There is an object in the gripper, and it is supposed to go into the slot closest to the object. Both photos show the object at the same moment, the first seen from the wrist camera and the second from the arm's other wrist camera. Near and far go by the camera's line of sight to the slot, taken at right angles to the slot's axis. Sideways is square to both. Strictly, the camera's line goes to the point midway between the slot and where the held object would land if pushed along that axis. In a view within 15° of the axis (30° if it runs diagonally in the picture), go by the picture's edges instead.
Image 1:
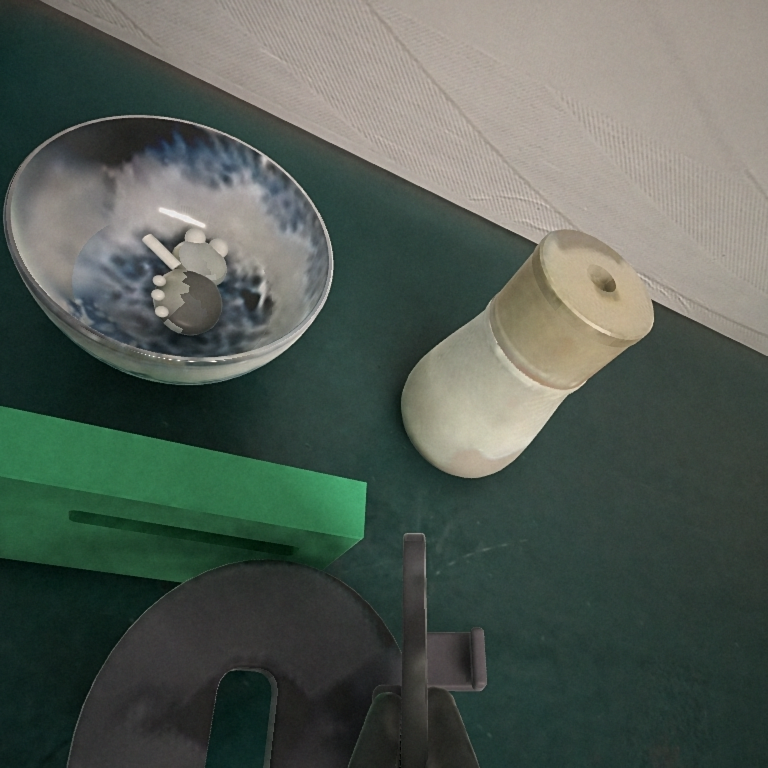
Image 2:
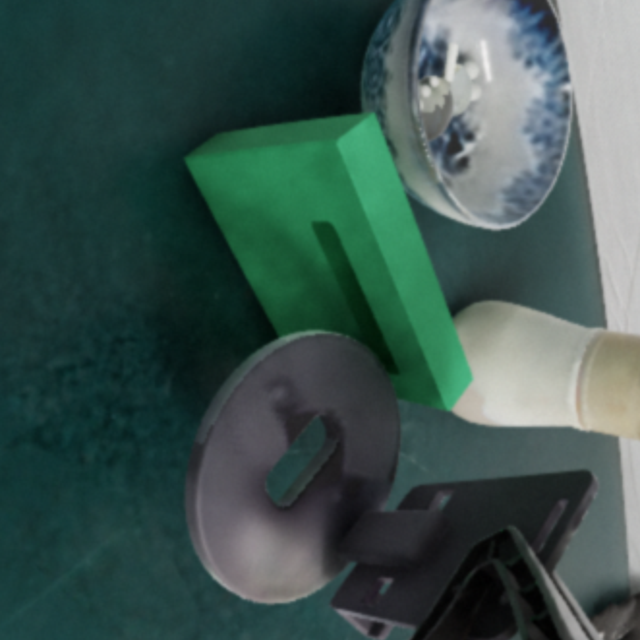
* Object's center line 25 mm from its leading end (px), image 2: (341, 427)
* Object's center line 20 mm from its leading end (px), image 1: (276, 636)
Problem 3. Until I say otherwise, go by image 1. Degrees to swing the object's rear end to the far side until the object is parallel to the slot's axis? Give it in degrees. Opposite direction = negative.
0
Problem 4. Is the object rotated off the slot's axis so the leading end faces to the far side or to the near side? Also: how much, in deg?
0 degrees
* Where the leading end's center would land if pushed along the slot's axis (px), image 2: (390, 367)
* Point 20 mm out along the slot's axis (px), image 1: (172, 609)
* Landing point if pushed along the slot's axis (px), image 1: (286, 548)
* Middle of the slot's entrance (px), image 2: (357, 303)
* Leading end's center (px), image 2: (384, 375)
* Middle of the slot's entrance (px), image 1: (189, 534)
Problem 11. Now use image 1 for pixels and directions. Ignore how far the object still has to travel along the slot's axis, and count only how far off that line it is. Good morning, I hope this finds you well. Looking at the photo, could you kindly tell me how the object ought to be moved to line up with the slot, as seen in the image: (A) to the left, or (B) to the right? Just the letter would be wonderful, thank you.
A
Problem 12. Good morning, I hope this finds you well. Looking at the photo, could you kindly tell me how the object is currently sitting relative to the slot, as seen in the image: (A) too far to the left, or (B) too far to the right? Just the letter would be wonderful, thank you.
B
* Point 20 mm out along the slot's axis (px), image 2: (319, 343)
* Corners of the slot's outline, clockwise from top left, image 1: (68, 509), (301, 547), (291, 556), (68, 521)
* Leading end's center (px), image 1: (284, 562)
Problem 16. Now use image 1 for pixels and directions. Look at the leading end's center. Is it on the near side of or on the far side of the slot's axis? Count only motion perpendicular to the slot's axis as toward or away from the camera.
Far side
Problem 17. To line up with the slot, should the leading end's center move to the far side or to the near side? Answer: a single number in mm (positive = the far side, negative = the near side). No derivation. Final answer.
-2.7
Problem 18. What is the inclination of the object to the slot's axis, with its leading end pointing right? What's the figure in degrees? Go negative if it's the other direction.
-1
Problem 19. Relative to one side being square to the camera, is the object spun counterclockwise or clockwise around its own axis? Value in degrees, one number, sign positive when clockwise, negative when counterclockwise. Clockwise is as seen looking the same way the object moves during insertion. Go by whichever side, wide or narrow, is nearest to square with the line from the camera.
15
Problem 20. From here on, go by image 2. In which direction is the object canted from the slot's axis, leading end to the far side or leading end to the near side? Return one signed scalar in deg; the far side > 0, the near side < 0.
-1
